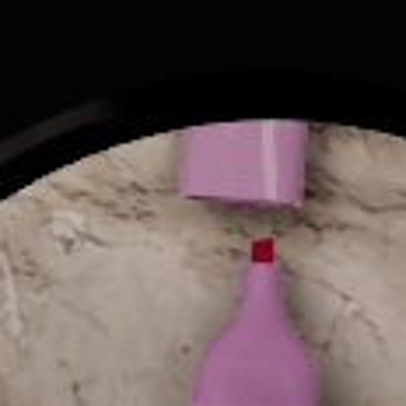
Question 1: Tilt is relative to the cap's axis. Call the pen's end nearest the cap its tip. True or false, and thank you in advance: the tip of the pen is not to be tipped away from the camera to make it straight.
True
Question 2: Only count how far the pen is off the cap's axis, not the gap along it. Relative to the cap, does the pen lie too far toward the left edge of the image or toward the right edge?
It lies too far toward the right edge.
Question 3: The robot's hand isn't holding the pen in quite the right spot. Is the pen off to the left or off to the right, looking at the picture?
It's off to the right.
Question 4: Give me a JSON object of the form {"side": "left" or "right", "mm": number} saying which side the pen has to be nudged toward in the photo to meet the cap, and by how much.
{"side": "left", "mm": 5}
